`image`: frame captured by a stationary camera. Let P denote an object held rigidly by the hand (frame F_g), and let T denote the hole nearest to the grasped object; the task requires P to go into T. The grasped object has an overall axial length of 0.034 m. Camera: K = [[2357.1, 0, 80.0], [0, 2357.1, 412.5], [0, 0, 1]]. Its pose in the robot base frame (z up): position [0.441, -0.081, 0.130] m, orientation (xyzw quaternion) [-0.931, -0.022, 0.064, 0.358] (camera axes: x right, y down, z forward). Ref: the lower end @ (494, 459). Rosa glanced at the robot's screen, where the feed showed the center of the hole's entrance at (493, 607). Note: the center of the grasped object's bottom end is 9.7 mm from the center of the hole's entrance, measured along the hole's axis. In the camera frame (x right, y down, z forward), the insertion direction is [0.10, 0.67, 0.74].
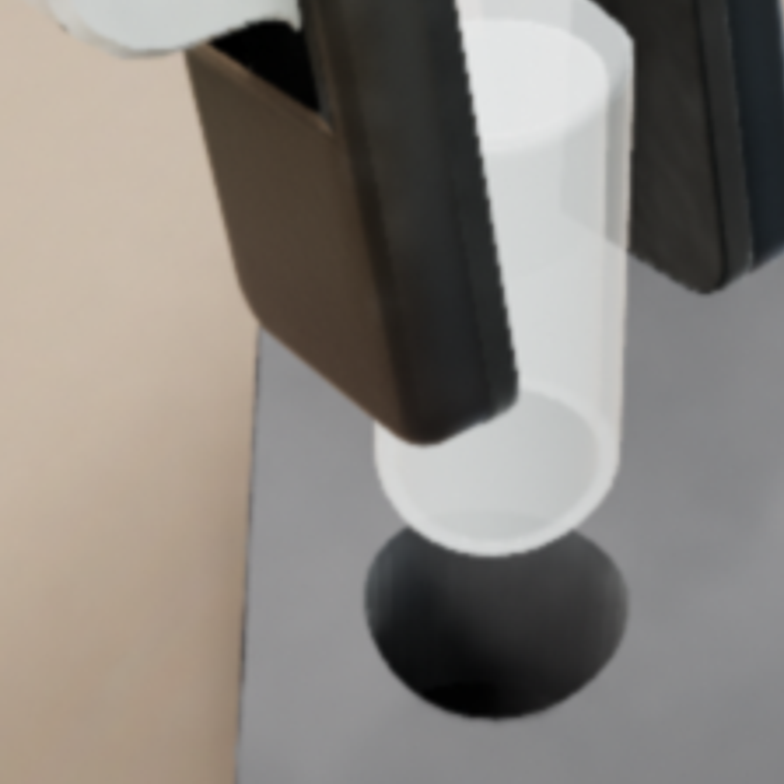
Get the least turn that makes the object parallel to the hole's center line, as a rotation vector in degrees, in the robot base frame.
[0, 1, 0]
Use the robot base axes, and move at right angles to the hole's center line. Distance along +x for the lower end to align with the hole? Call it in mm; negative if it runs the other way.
0
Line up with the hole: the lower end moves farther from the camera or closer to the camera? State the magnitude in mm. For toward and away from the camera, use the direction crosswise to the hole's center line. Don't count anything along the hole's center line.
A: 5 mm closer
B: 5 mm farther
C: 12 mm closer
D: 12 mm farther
A
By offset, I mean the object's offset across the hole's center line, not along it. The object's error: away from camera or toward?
Away from the camera.
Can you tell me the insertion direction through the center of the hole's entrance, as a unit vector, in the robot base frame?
[0.00, 0.00, -1.00]
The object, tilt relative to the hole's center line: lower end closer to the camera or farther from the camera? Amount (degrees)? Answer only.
0.5 deg farther
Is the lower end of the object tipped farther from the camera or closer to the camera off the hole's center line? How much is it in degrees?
0.5 deg farther
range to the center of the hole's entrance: 16.2 cm
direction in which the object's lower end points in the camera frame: [0.12, 0.66, 0.74]
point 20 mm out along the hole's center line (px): (502, 409)
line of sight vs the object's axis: 40.4 deg
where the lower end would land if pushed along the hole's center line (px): (490, 551)
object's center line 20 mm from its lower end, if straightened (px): (503, 239)
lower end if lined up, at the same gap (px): (497, 516)
